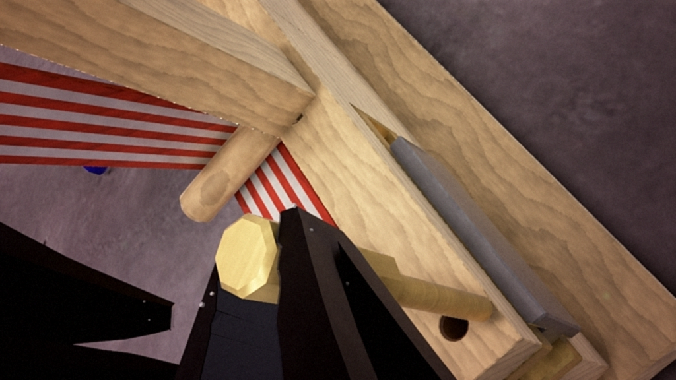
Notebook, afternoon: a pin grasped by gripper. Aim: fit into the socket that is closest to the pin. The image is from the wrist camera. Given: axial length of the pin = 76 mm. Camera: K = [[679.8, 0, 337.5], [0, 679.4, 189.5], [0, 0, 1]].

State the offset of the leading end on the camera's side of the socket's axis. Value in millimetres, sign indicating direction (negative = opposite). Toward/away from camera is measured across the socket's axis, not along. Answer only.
6.9
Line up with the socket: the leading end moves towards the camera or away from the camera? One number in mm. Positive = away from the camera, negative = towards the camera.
6.9
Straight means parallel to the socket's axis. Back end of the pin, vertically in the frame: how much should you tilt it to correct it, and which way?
3°, up
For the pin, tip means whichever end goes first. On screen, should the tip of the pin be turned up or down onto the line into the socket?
down
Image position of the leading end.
(482, 309)
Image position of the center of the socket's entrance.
(453, 324)
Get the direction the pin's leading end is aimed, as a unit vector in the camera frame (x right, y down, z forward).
[0.61, 0.24, 0.75]
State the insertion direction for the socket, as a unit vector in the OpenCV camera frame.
[0.60, 0.29, 0.74]
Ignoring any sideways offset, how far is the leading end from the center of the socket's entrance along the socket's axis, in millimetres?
1.7 mm
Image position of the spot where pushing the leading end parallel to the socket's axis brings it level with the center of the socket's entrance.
(486, 310)
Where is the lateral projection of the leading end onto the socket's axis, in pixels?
(450, 323)
